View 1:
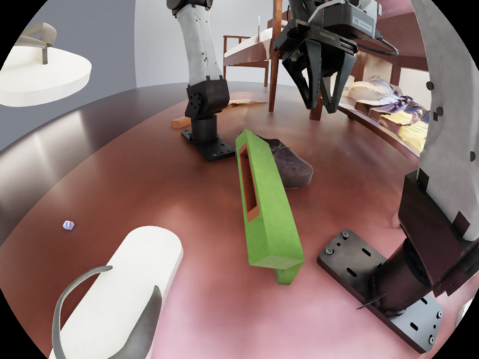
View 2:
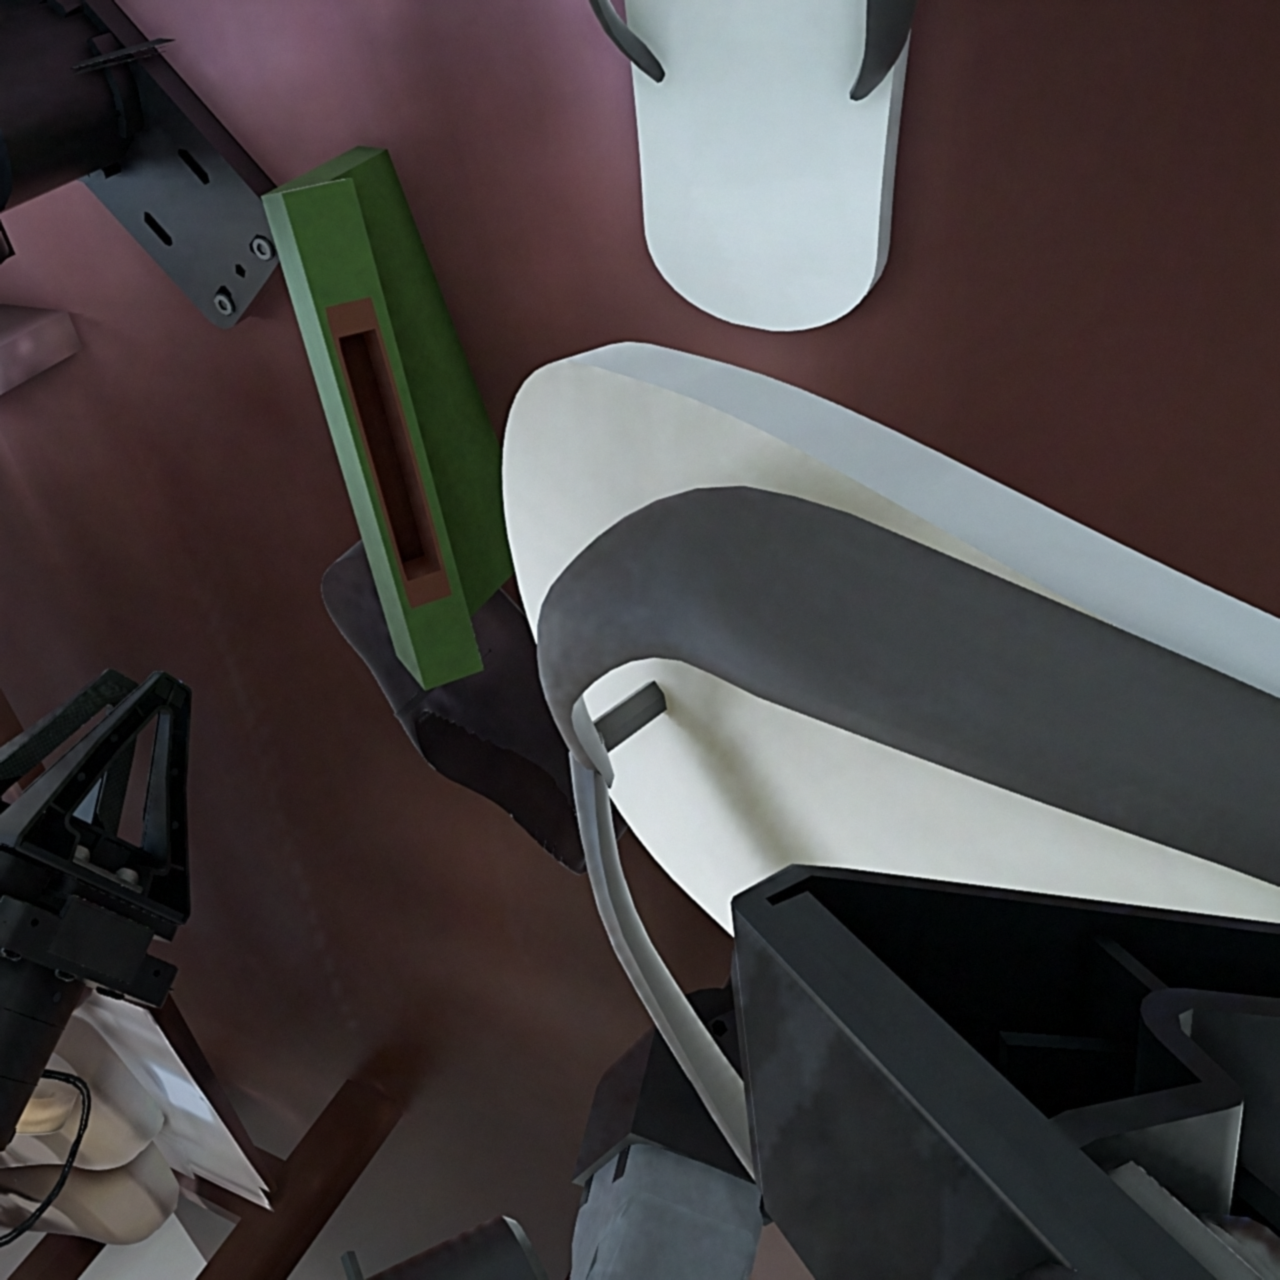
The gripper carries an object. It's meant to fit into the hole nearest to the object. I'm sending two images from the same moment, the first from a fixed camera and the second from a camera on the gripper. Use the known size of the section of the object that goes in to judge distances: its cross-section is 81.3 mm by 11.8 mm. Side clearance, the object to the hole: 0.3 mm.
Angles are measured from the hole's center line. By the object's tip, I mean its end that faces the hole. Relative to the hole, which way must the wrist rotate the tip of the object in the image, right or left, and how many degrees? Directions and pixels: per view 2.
Right, 7 degrees

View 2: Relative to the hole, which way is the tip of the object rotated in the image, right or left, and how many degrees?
Left, 7 degrees

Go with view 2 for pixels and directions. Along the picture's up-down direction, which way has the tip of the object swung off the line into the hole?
Upward

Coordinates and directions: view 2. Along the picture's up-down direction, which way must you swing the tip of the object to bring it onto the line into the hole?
Downward

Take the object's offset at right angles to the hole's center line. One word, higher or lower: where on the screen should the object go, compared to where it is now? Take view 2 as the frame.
lower

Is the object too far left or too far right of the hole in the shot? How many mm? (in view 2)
Left, 11 mm
